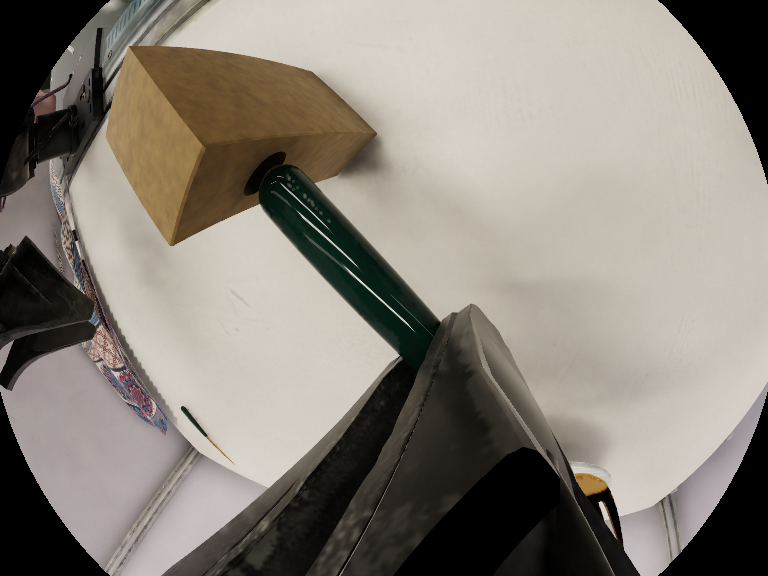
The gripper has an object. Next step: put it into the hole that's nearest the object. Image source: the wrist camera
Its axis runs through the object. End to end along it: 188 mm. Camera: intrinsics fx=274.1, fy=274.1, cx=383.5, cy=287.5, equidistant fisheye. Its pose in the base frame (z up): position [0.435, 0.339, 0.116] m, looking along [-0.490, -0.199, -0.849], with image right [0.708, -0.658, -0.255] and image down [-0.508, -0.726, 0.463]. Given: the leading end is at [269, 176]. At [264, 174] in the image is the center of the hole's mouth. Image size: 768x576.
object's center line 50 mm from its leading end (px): [407, 326]
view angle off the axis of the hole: 67.1°
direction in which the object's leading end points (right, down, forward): [-0.68, -0.73, 0.01]
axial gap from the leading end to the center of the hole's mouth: 1.7 mm
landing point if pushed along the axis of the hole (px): [265, 172]
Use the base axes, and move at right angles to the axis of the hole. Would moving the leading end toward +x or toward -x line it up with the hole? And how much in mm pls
-x, 0.6 mm
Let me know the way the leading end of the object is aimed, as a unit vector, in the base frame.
[-0.12, 0.98, -0.17]
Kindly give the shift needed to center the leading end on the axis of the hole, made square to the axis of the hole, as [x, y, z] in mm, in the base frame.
[-0.6, 0.0, -0.3]
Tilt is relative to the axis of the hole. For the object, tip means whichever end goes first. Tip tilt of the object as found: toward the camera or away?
As found, the tip is tilted 12.1° away from the camera.
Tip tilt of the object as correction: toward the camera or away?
As correction, the tip should be tilted 12.1° toward the camera.
